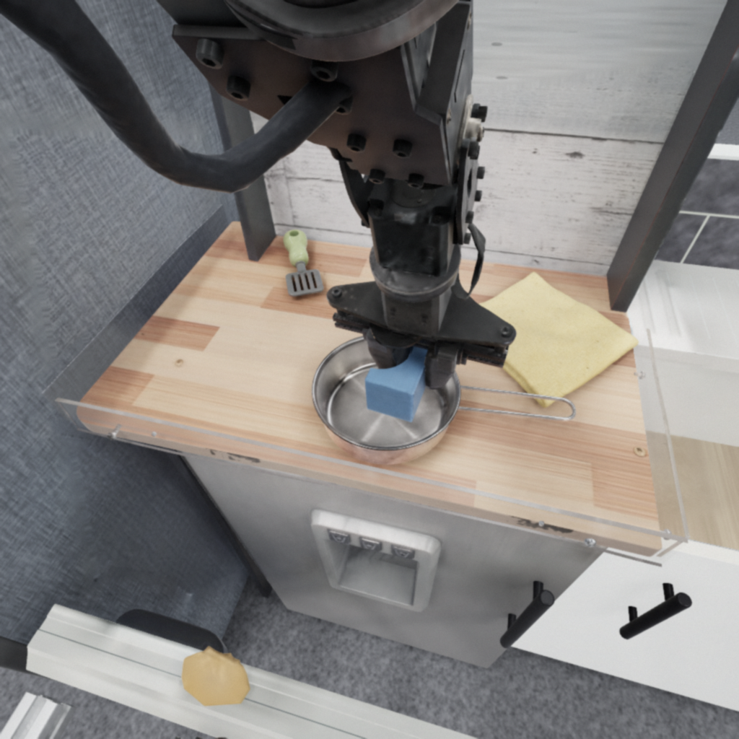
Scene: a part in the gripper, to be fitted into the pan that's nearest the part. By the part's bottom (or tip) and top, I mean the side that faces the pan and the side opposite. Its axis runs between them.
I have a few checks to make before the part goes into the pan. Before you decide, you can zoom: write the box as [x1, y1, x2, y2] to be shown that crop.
[250, 190, 600, 540]
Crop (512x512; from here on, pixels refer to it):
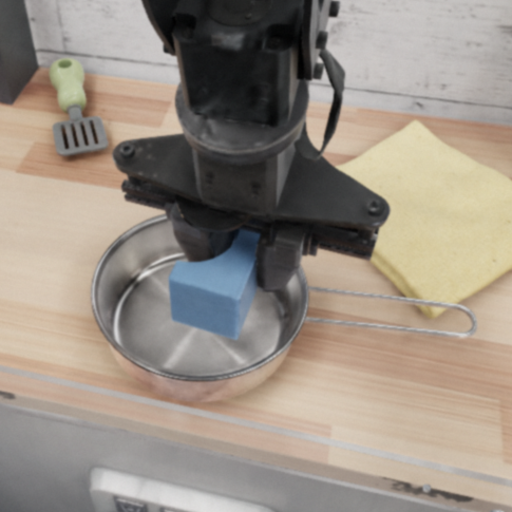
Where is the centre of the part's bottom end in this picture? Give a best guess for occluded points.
(226, 277)
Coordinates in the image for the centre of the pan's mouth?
(199, 285)
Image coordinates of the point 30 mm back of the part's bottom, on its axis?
(228, 232)
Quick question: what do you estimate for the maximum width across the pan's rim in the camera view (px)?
207 px
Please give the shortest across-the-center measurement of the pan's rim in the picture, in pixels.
162 px
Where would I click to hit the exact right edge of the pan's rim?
(304, 287)
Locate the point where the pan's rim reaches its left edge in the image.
(95, 284)
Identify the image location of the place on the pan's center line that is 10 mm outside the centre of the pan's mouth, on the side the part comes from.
(198, 271)
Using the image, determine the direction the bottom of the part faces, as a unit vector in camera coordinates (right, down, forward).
[0.04, 0.63, 0.78]
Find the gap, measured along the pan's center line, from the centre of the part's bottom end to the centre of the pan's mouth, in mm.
4.1 mm
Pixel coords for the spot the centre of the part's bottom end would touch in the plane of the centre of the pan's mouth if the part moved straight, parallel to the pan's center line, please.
(226, 282)
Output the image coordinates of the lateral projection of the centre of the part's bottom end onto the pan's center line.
(198, 279)
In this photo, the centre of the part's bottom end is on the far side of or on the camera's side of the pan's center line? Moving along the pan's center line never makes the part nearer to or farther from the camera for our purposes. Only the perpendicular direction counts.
far side
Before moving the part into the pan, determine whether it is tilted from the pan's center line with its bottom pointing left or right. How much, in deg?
0°
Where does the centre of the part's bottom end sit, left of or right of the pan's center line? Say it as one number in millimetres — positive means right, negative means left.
12.4
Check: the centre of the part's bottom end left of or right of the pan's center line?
right
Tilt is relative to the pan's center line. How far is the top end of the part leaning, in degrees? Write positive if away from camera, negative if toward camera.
-2°
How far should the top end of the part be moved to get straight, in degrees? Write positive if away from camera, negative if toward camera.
+2°
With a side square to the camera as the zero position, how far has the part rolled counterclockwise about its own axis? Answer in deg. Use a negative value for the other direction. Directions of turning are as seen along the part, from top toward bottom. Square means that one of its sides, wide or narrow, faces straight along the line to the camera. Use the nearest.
-17
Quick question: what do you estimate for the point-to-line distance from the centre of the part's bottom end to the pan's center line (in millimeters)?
12.5 mm
